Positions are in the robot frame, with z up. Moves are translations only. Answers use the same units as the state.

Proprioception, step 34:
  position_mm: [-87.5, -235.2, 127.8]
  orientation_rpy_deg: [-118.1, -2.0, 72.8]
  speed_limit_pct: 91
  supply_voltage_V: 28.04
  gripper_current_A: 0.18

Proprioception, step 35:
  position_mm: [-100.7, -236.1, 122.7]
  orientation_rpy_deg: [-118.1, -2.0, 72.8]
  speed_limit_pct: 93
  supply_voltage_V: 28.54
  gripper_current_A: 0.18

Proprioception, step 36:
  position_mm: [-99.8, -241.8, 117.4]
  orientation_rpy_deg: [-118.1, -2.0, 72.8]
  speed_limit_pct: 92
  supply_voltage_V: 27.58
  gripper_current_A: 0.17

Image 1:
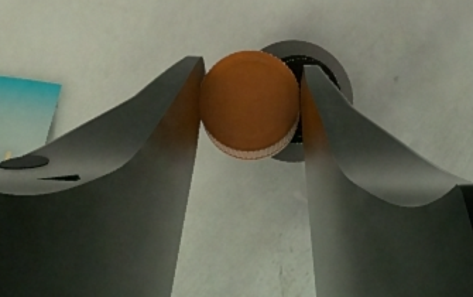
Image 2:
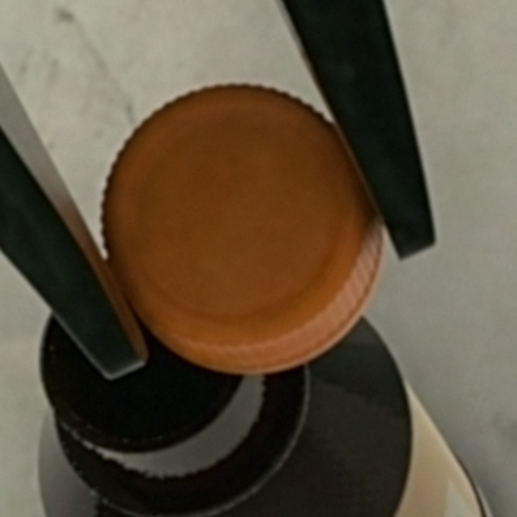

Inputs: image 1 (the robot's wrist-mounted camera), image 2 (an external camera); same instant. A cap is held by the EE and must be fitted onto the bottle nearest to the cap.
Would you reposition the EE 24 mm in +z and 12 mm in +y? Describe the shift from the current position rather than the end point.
[0.0, 12.0, 24.0]
